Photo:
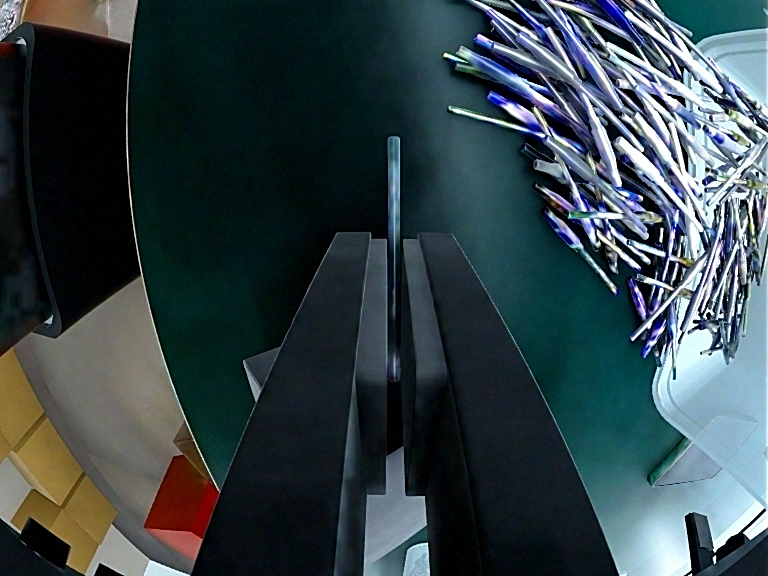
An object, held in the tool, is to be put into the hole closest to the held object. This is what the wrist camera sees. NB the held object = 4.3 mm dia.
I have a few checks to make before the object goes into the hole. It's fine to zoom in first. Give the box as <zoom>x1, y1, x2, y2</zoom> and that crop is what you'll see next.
<zoom>280, 250, 510, 480</zoom>
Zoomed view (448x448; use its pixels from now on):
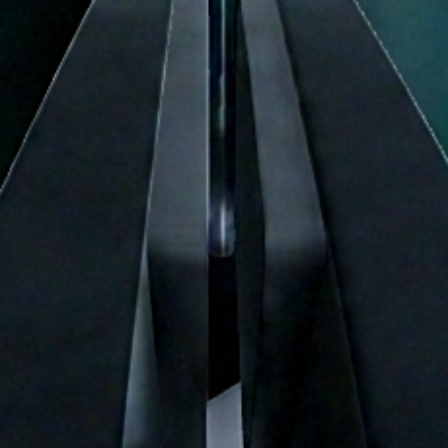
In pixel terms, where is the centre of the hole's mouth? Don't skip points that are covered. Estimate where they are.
(221, 307)
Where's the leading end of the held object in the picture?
(220, 251)
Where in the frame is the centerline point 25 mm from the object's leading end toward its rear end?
(221, 40)
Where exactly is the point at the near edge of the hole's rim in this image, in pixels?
(222, 325)
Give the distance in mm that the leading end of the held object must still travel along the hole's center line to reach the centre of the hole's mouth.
2 mm
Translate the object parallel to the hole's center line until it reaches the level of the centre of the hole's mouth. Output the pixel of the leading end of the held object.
(221, 264)
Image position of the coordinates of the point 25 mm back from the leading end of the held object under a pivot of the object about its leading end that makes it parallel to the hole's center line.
(215, 50)
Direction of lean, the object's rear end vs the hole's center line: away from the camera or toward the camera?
Away
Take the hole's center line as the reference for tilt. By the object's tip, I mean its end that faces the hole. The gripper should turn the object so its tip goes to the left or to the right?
So the tip goes to the right.
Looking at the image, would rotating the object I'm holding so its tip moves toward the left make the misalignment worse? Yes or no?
Yes
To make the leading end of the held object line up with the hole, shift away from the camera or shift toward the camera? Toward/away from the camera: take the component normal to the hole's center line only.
Toward
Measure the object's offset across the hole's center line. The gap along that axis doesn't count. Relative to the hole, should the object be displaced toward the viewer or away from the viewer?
Toward the viewer
